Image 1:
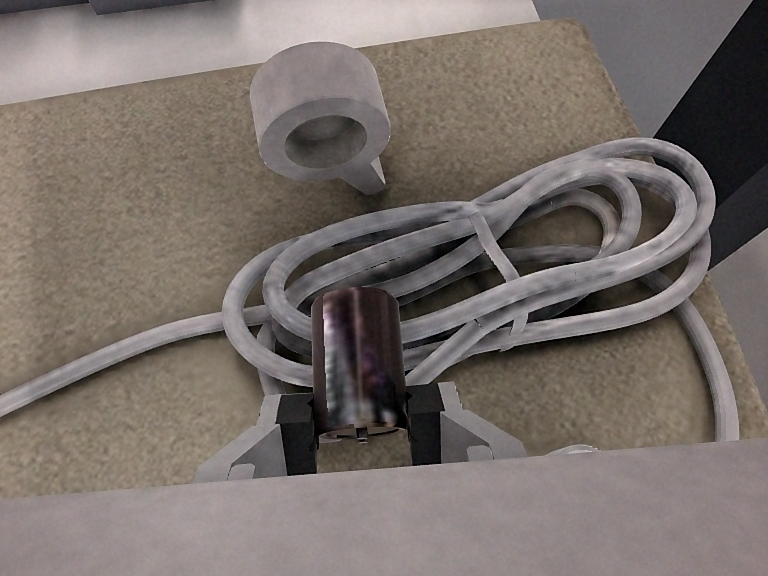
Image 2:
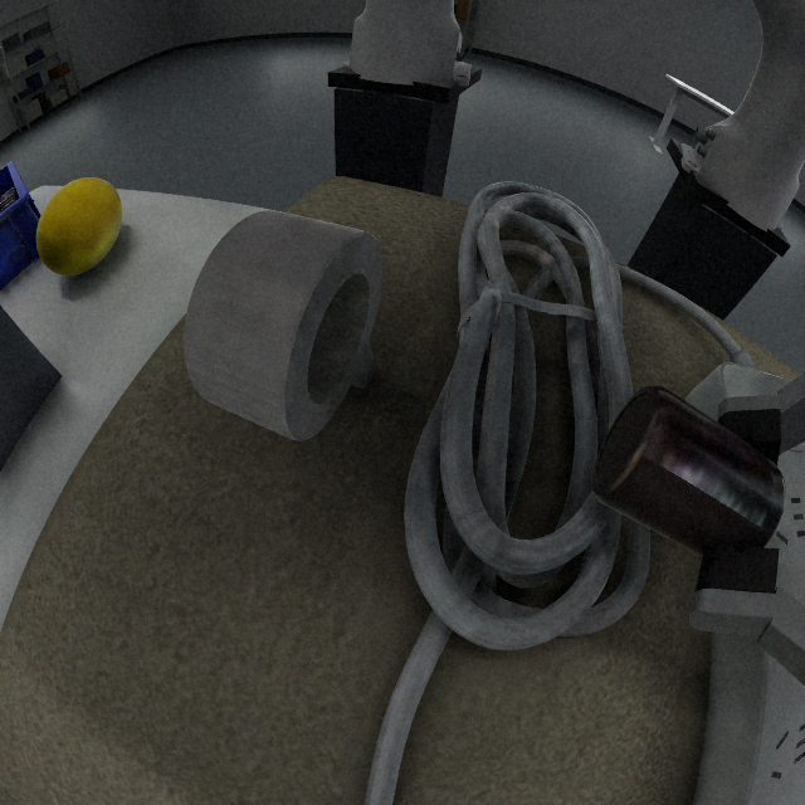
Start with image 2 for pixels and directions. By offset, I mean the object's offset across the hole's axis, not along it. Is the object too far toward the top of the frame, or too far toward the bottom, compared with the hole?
Too far toward the top
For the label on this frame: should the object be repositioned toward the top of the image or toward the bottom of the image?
Bottom
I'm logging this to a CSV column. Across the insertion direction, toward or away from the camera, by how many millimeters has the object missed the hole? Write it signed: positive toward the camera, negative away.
5
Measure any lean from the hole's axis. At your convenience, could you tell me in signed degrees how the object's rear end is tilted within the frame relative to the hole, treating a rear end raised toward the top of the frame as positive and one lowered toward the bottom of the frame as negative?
-7°
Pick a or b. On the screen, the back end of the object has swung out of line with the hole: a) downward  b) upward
a
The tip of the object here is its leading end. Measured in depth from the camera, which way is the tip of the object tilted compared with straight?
Away from the camera
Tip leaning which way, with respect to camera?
Away from the camera.
